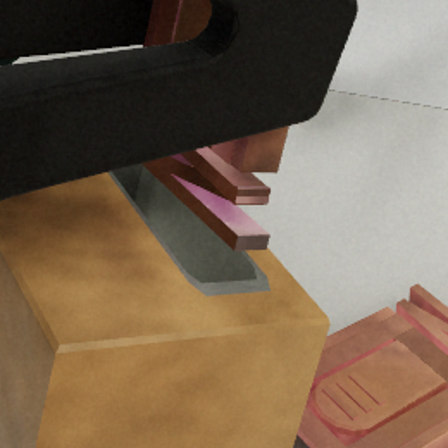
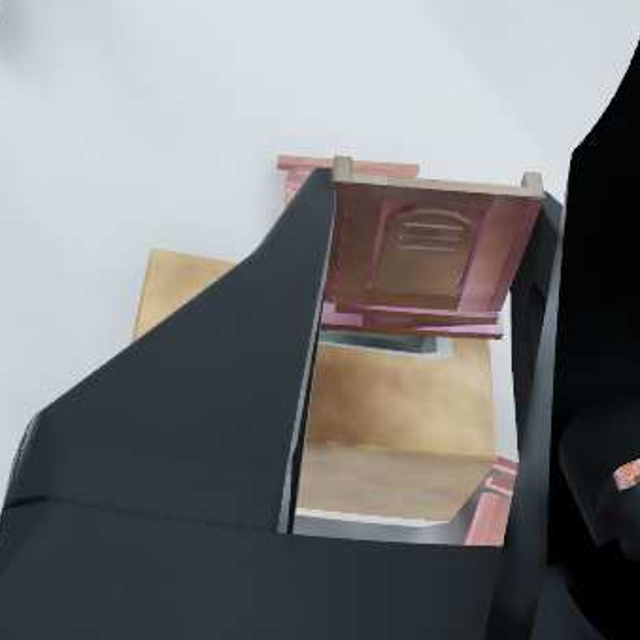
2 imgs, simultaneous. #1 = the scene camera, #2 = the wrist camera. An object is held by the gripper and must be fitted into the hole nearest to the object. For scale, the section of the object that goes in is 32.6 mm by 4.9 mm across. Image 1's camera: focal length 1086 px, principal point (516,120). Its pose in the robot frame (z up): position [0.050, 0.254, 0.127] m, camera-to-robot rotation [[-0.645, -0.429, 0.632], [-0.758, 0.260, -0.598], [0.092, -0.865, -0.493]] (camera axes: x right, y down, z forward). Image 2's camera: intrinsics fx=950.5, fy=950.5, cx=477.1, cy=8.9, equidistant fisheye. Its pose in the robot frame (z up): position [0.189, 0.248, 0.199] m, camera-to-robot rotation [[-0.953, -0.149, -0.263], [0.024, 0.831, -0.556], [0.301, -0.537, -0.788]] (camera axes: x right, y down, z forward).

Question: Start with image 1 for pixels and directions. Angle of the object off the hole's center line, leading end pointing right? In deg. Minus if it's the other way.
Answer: 1
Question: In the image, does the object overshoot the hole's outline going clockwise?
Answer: No.
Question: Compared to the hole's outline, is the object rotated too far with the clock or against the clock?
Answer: against
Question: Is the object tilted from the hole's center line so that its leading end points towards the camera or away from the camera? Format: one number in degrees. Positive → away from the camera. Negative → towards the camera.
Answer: -5
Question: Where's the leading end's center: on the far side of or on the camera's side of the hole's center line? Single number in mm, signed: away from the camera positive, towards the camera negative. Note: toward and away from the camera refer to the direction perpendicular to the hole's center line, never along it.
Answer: -11.1
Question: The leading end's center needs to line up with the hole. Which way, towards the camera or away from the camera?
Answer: away
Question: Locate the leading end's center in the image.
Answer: (185,191)
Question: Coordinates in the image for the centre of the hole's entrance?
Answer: (172,207)
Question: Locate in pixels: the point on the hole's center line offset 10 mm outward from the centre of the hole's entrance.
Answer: (188,139)
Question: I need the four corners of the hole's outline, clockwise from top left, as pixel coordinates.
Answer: (91,145), (153,146), (263,278), (195,283)
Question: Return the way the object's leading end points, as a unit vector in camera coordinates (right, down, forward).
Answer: [-0.28, 0.93, 0.22]
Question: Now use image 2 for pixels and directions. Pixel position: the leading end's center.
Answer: (402,325)
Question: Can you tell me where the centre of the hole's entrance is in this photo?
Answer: (331,319)
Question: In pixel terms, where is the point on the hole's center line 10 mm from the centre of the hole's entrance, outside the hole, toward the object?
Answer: (341,288)
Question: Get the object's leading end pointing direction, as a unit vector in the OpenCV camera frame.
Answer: [-0.20, 0.79, 0.59]
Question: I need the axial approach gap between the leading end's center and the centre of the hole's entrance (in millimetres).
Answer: 8.0
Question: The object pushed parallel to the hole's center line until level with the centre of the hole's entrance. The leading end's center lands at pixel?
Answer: (391,349)
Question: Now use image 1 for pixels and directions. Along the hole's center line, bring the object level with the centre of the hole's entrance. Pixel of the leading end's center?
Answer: (171,249)
